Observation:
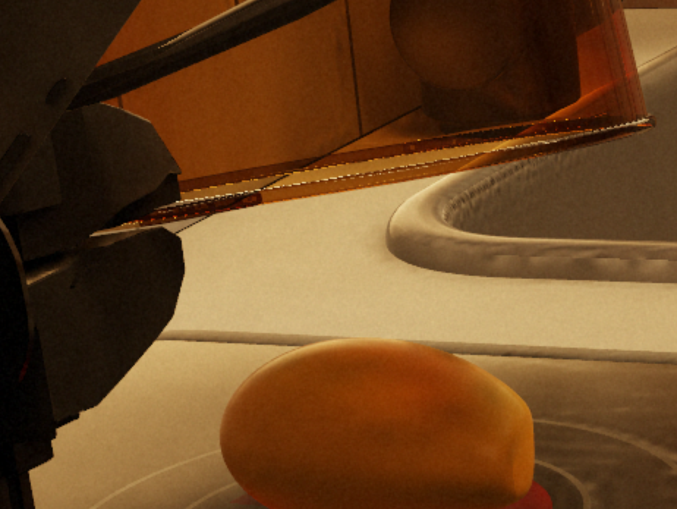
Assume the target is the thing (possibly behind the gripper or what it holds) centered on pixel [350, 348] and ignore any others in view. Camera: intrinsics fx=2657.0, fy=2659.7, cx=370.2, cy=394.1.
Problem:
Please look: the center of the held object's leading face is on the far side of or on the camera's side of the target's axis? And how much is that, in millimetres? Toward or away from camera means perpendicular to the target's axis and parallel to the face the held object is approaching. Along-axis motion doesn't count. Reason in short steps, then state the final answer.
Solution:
Lower end at x=341, y=177, target at x=350, y=348
Gap along the axis ≈ 25.0 mm
Pushed straight on, it lands at x=361, y=355
Its miss has a component of 7.6 px towards the camera
Scale that way ≈ 2.11 px/mm
Offset = 7.6 / 2.11 = 3.6 mm
Answer: Camera's side, 3.6 mm
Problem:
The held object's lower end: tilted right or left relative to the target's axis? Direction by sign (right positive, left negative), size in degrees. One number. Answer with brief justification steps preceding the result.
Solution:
Lower end at x=341, y=177
20 mm back along its center line: x=317, y=27
If it were straight, that would be at x=324, y=29
The difference has a component of 7.2 px left
At about 7.56 px/mm, that's 7.2 / 7.56 = 1.0 mm
Its rear end leans asin(1.0 / 20) = 3° that way, so its lower end points right
Answer: 3
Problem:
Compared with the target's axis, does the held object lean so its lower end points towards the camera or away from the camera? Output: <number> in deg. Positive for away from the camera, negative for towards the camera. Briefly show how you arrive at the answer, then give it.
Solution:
If it were straight, the held object would be seen about 77° from end-on
It's seen about 88° from end-on
Its rear end leans 88 - 77 = 11° away from the camera, so its lower end points towards the camera
Answer: -11
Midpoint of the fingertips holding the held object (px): x=85, y=225
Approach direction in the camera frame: [0.11, 0.95, 0.31]
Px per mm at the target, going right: 7.2
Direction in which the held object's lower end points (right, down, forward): [0.16, 0.98, 0.12]
